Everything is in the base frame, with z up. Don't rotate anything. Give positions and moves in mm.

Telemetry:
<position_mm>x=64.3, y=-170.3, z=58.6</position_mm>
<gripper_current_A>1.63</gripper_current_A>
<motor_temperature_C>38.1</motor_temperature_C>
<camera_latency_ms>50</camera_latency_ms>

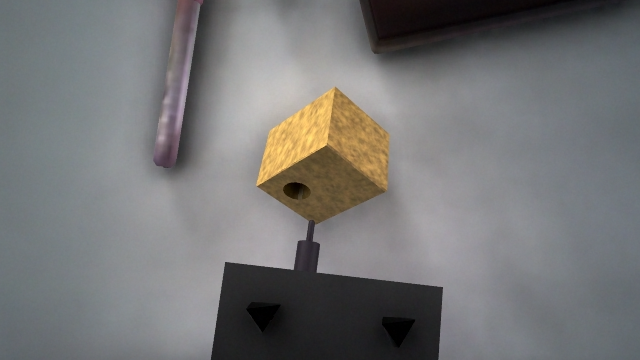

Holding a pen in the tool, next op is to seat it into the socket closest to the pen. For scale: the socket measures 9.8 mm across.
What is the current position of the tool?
x=64.3, y=-170.3, z=58.6
